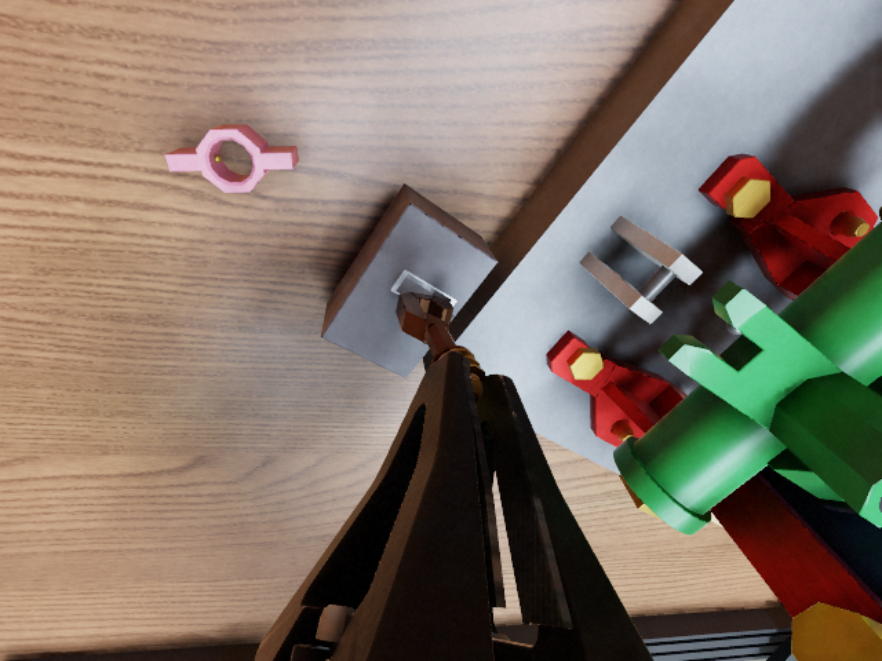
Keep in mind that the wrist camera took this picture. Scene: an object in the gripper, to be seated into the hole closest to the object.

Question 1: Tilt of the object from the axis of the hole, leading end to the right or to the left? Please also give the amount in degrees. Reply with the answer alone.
5° left
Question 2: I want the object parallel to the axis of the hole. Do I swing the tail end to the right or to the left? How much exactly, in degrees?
5° left
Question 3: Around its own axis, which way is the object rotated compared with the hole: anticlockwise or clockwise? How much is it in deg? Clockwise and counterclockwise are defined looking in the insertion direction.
22° anticlockwise
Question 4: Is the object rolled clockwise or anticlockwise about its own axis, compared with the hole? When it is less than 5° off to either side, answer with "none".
Anticlockwise
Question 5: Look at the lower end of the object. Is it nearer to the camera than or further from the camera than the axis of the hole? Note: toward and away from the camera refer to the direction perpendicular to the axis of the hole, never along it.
Further
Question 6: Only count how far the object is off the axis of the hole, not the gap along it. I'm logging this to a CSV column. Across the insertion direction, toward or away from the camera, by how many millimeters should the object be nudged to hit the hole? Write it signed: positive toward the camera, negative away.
2.2
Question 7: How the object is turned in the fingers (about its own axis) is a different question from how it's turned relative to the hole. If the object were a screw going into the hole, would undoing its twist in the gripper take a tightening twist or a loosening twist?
It would take a tightening twist of 15 degrees.
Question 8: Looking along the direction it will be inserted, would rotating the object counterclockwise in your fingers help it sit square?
No
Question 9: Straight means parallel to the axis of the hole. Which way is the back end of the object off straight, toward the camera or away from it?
Toward the camera, by 6°.
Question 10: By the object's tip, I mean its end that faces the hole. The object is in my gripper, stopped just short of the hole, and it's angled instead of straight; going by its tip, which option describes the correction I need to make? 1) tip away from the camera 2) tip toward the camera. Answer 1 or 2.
2
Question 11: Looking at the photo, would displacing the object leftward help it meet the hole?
No
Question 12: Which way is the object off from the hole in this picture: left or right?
left
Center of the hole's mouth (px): (424, 295)
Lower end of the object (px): (420, 302)
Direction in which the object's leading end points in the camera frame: [-0.21, -0.39, 0.90]
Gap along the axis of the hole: 1.4 mm
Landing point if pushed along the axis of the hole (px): (420, 301)
